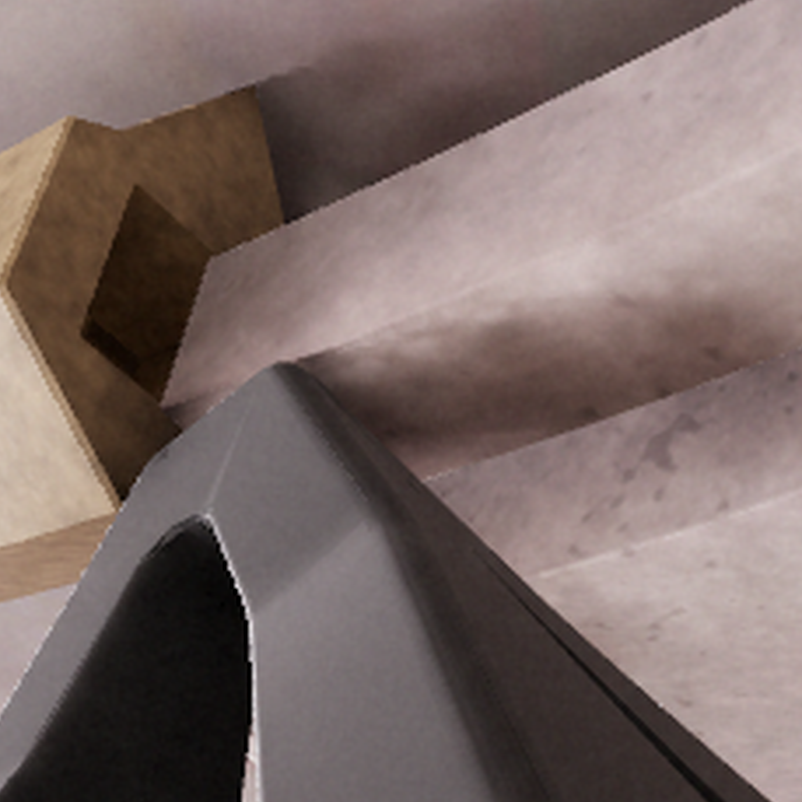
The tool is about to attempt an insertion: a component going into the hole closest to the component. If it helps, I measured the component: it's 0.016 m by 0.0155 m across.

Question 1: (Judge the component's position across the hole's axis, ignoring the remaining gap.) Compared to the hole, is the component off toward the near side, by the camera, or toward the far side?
Toward the far side, 3 mm.
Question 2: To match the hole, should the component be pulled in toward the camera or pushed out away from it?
Pulled in
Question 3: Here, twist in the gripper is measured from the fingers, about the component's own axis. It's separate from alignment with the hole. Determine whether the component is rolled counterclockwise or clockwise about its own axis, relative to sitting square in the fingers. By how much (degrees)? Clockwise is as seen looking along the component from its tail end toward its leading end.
1.1° counterclockwise
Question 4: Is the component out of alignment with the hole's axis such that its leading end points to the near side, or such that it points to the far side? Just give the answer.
Far side
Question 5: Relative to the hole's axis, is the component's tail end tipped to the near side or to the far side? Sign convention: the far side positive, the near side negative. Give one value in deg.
-1.6
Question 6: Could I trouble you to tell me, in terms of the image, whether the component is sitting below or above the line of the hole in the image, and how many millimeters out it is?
Below, 7 mm
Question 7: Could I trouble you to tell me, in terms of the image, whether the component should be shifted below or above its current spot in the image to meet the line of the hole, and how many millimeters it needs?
Above, 7 mm
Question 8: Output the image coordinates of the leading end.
(251, 389)
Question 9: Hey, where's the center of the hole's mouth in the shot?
(181, 319)
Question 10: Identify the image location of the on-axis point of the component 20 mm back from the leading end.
(453, 312)
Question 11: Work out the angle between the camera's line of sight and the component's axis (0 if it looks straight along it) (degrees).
50.1
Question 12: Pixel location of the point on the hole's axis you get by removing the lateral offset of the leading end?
(194, 314)
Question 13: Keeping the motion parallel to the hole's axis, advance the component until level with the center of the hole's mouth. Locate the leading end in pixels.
(238, 394)
